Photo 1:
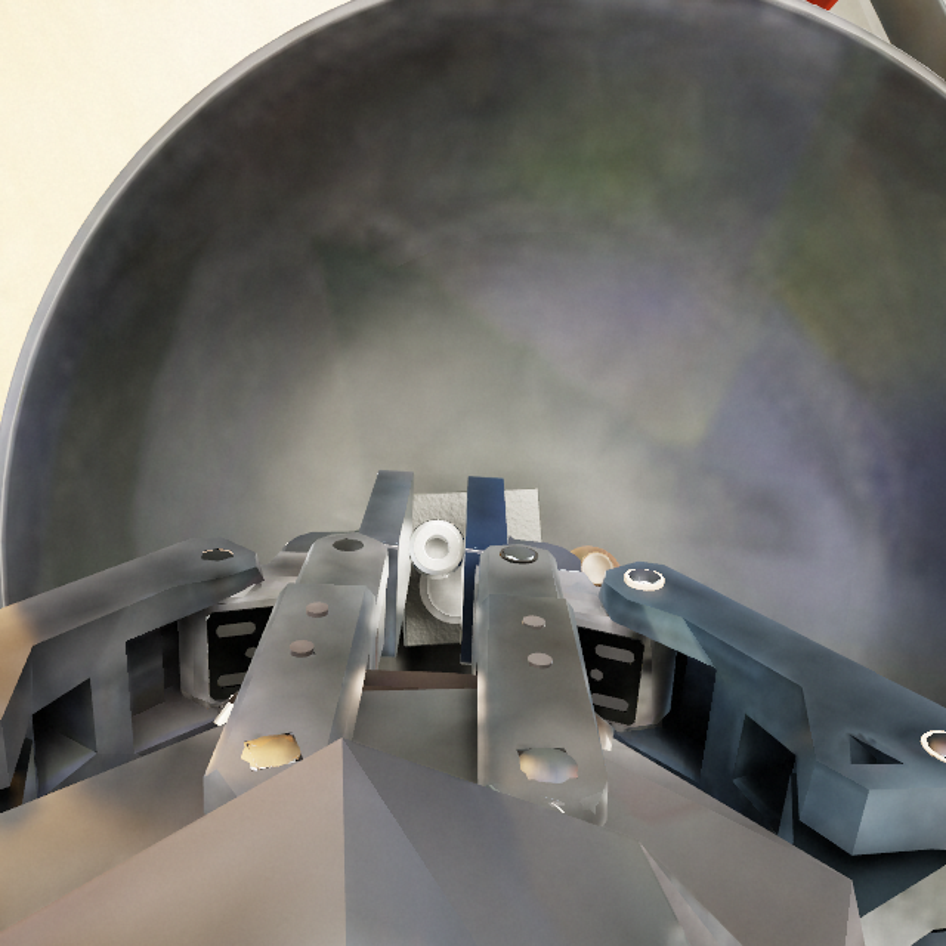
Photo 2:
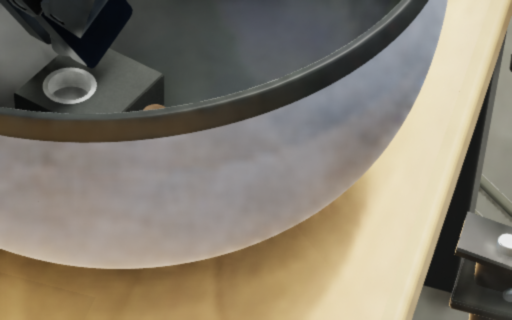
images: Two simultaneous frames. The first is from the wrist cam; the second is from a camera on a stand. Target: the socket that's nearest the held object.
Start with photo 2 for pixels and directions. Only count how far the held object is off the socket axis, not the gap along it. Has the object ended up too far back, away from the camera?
Yes

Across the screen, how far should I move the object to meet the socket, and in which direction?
1 mm to the left
